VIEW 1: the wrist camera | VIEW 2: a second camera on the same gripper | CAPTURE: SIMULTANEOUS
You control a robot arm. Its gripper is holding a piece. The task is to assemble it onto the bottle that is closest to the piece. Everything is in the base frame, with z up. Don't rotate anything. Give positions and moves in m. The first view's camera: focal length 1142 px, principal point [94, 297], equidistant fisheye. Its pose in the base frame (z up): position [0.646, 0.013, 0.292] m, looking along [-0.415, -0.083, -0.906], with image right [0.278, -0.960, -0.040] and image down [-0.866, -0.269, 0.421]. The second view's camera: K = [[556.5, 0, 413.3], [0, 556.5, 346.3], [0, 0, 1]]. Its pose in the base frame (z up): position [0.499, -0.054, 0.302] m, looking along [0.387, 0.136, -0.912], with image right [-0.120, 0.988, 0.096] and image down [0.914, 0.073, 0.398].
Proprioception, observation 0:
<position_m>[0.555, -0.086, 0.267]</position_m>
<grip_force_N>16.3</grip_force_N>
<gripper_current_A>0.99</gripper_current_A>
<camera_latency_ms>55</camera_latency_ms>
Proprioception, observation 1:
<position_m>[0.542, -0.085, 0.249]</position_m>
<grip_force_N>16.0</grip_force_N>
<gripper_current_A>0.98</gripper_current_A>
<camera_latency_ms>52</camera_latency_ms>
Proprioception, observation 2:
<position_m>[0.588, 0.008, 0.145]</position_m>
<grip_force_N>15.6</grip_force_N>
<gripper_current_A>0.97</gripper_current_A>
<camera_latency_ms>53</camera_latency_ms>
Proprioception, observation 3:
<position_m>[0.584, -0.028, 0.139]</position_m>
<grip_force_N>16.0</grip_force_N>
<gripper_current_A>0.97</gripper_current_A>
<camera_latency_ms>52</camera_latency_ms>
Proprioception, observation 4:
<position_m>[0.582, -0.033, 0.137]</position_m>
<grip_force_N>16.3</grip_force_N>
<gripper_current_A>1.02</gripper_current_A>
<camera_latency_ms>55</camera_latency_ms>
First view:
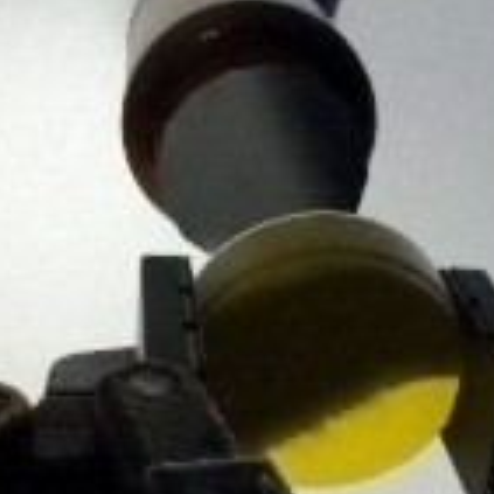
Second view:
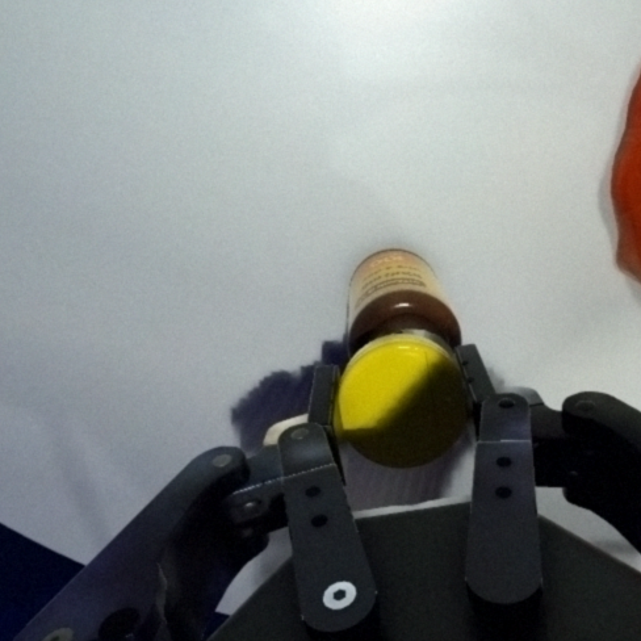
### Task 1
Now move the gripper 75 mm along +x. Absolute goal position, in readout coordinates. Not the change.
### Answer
[0.657, -0.033, 0.137]
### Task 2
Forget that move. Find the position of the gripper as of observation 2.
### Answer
[0.588, 0.008, 0.145]
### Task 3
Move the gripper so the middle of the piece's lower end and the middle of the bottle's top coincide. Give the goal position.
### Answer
[0.592, -0.025, 0.100]
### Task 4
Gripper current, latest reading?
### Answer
1.02 A
